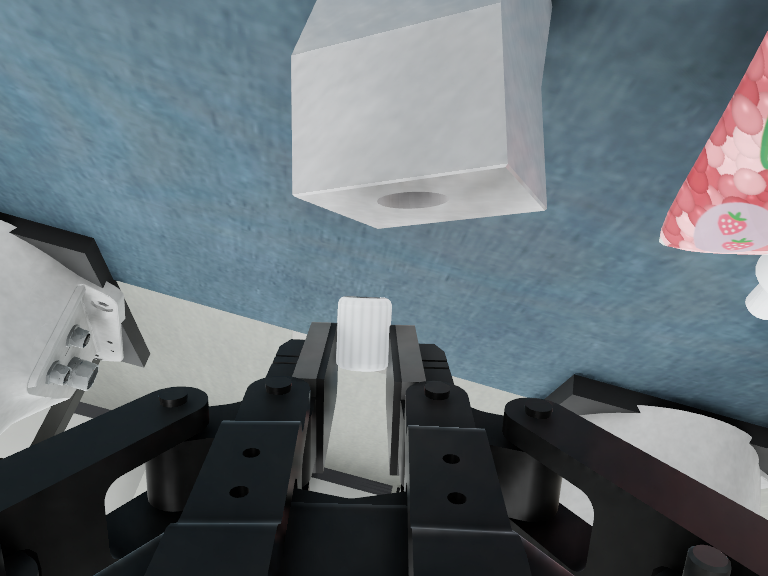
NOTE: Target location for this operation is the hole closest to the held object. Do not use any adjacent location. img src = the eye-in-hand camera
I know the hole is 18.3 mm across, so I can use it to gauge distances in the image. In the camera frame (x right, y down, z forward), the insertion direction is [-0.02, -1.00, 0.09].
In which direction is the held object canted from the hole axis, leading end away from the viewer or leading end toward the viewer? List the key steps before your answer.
If it were straight, the held object would be seen about 86° from end-on
It's seen about 92° from end-on
Its back end leans 92 - 86 = 6° away from the viewer, so its leading end points toward the viewer
So: toward
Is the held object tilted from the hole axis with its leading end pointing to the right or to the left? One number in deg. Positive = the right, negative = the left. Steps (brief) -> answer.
Leading end at (365,297)
10 mm back along its center line: (363,336)
If it were straight, that would be at (366,336)
The difference has a component of 2.6 px to the left
At about 3.9 px/mm, that's 2.6 / 3.9 = 0.7 mm
Its back end leans asin(0.7 / 10) = 4° that way, so its leading end points to the right
So: 4
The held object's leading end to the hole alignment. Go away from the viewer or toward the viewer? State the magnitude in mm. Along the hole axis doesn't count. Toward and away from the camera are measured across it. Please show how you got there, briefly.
Leading end at (365,297), hole at (412,200)
Gap along the axis ≈ 24.3 mm
Pushed straight in, it lands at (363,204)
Its miss has a component of 2.4 px away from the viewer
Scale that way ≈ 0.9 px/mm
Offset = 2.4 / 0.9 = 2.7 mm
So: toward, 2.7 mm
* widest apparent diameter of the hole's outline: 72 px
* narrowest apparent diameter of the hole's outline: 17 px
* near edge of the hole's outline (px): (414,191)
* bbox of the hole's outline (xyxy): [377, 191, 448, 208]
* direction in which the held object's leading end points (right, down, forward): [0.04, -1.00, -0.01]
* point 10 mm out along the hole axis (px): (413,239)
